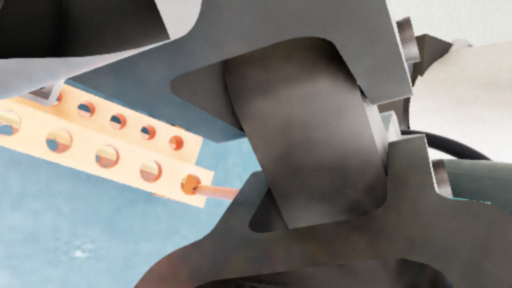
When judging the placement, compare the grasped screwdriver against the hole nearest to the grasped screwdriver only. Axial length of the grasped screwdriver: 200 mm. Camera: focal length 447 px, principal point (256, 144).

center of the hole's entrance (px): (191, 184)
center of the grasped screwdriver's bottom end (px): (194, 189)
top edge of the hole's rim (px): (193, 173)
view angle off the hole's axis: 21°
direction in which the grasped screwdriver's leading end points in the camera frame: [-0.43, 0.04, 0.90]
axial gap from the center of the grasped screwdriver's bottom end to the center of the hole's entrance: 16.5 mm
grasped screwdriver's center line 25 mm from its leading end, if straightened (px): (212, 192)
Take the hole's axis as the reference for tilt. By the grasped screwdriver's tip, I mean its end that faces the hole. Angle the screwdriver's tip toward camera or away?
toward
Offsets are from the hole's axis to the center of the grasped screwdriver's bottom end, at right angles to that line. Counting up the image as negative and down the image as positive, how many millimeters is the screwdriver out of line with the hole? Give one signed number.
+2.2 mm
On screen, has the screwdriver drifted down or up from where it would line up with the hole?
Down
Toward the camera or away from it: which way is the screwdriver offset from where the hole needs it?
Toward
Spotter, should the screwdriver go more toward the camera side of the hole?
No
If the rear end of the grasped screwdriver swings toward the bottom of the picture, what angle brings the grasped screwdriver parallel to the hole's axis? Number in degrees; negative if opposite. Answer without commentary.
0
